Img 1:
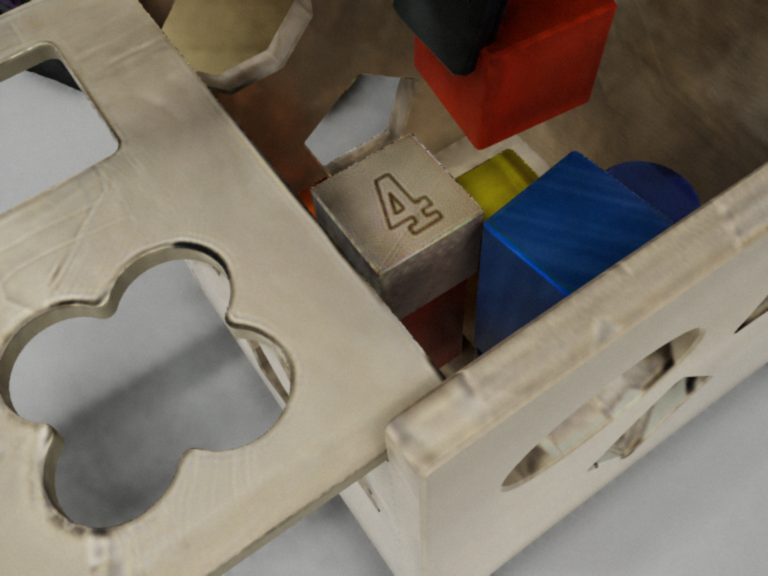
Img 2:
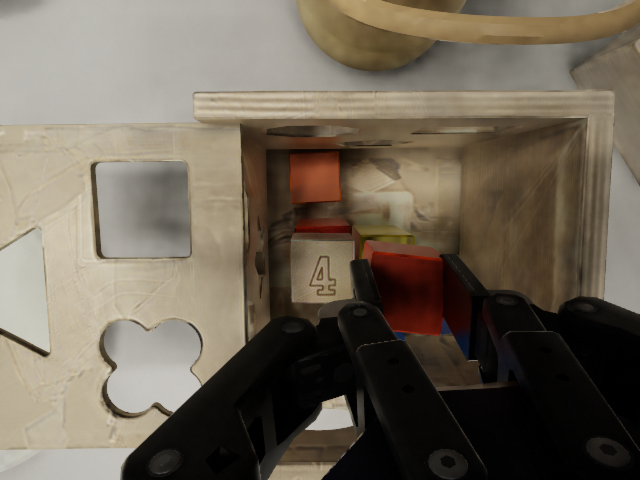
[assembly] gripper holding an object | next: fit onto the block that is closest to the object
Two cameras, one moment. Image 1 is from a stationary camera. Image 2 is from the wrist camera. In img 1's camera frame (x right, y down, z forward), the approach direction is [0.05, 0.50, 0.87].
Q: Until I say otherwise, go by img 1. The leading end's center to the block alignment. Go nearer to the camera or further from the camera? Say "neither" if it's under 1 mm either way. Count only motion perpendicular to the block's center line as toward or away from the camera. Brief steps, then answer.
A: Img 1: leading end at x=499, y=83, block at x=501, y=200
Img 2: leading end at x=394, y=276, block at x=386, y=262
Let g be the gap along the axis, d the offset away from img 1's camera, and s the offset to the right in img 1
s ≈ -3.6 mm
In img 1 it looks 25.4 mm out along the axis: 0.6 g + 0.8 d + 0.01 s = 25.4
In img 2 it looks -1.6 mm across the axis (right is positive): 1.0 d + 0.09 s = -1.6
Solving: g = 44.1 mm, d = -1.3 mm
Answer: further
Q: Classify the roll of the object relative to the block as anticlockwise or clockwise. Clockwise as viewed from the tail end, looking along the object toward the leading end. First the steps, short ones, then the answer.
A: Across its leading end, its midline runs from x=443, y=108 to x=554, y=59
Matched to the block, that would run from x=447, y=112 to x=550, y=55
So it's rolled about 6° clockwise
Answer: clockwise
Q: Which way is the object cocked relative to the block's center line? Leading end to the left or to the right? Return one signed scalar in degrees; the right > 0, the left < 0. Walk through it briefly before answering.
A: Leading end at x=499, y=83
20 mm back along its center line: x=509, y=12
If it were straight, that would be at x=507, y=10
The difference has a component of 2.9 px to the right
At about 5.08 px/mm, that's 2.9 / 5.08 = 0.6 mm
Its tail end leans asin(0.6 / 20) = 2° that way, so its leading end points to the left
Answer: -2
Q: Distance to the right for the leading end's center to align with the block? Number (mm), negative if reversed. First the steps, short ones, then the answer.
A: Leading end at x=499, y=83, block at x=501, y=200
Gap along the axis ≈ 44.5 mm
Pushed straight on, it lands at x=487, y=203
Its miss has a component of 13.6 px to the left
Scale that way ≈ 3.73 px/mm
Offset = 13.6 / 3.73 = 3.6 mm
Answer: +3.6
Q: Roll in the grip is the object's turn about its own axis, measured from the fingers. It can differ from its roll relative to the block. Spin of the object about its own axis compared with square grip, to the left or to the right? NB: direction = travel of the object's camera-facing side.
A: left
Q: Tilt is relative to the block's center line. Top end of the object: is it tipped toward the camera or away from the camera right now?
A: toward
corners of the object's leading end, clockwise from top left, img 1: x=411, y=65, x=519, y=20, x=591, y=102, x=477, y=154
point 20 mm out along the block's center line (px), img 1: x=507, y=152
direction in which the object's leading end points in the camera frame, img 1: [0.03, 0.47, 0.88]
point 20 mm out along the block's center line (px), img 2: x=393, y=269
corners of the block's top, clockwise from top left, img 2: x=359, y=234, x=415, y=235, x=413, y=289, x=358, y=289
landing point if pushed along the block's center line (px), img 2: x=380, y=259
